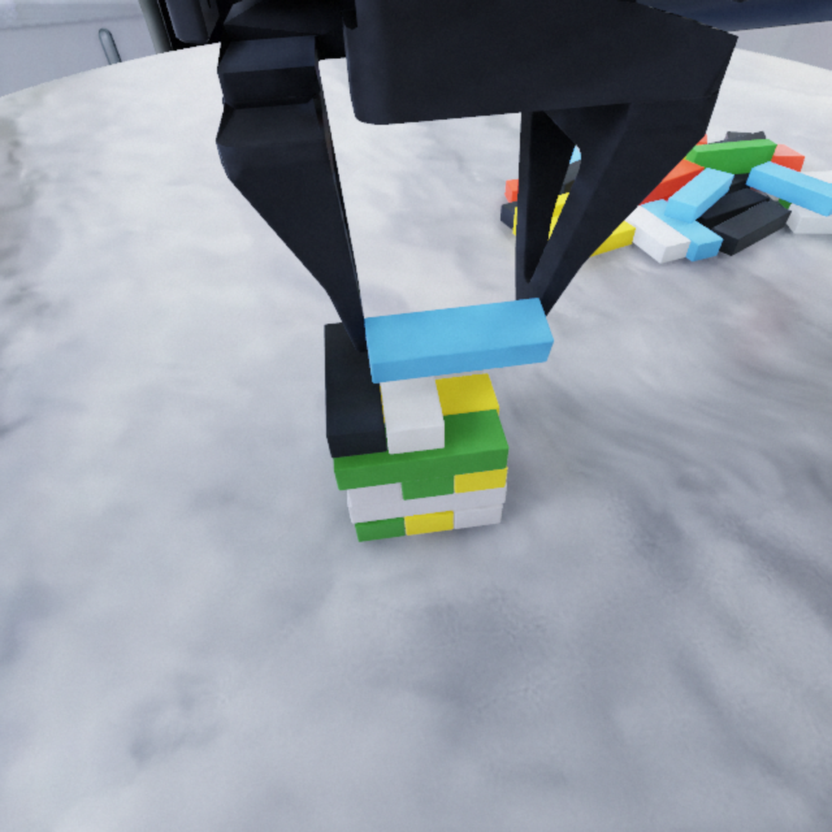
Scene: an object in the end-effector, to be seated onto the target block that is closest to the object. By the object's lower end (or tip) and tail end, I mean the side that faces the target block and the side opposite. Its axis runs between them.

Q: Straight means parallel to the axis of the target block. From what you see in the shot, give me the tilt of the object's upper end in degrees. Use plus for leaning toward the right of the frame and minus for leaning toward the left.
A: 4°
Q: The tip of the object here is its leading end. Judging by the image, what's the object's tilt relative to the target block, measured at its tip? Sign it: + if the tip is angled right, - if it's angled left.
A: -4°
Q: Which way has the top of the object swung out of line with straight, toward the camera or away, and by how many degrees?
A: Toward the camera, 13°
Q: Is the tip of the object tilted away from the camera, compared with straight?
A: Yes
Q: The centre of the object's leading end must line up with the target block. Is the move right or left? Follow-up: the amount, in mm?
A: 2.8 mm right
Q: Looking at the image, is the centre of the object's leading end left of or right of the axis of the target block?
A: Left
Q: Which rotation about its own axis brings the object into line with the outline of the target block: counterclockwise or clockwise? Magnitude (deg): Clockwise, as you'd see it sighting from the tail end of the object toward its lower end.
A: 1° clockwise
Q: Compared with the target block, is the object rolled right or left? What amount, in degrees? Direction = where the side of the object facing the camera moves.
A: 1° right
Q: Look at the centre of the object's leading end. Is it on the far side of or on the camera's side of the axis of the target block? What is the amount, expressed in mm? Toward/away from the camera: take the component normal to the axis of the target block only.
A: 0.5 mm to the camera's side
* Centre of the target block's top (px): (463, 392)
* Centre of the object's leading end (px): (455, 350)
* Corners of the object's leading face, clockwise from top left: (366, 339), (532, 319), (547, 362), (372, 384)
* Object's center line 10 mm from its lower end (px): (458, 329)
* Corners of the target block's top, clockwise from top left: (428, 379), (488, 371), (501, 407), (437, 415)
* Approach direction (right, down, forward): [0.04, 0.69, 0.73]
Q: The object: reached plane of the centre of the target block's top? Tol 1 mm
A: No
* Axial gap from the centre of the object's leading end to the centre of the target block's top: 17.6 mm
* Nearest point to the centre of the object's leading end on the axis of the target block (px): (465, 350)
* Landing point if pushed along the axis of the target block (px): (454, 393)
